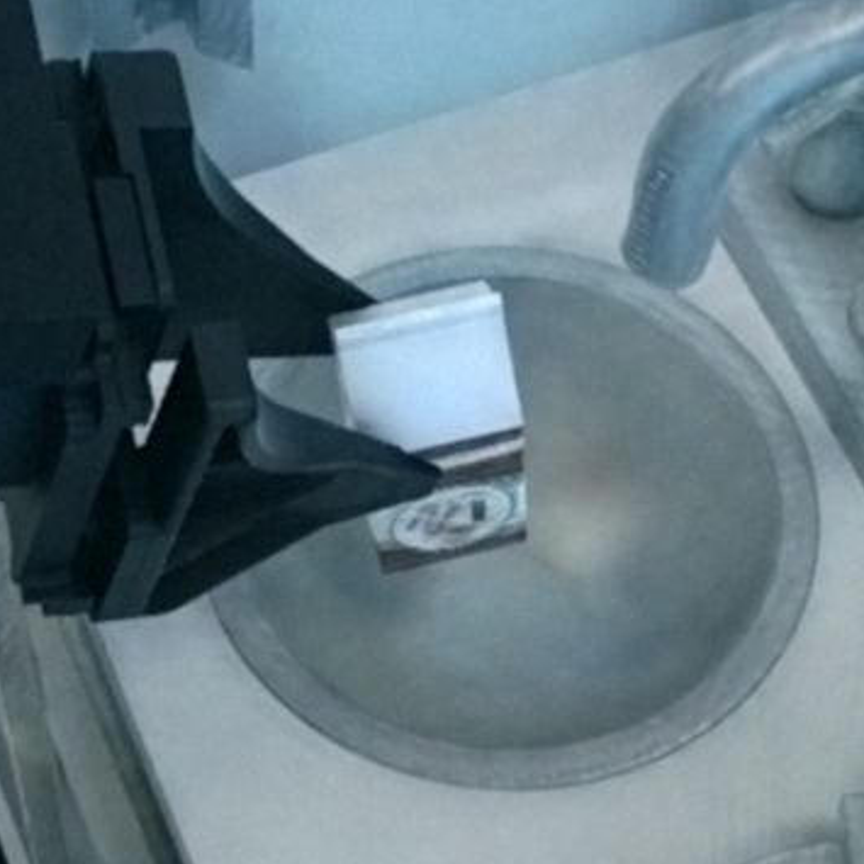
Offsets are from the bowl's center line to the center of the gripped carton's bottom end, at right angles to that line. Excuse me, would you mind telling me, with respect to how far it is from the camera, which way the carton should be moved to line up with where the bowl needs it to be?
Farther from the camera
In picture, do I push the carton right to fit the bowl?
Yes
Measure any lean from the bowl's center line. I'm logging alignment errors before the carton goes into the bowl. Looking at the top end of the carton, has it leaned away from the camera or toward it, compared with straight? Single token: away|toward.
toward
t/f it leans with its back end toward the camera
true
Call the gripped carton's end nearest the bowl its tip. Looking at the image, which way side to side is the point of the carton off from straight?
Right
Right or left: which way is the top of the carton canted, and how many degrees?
Left, 3 degrees
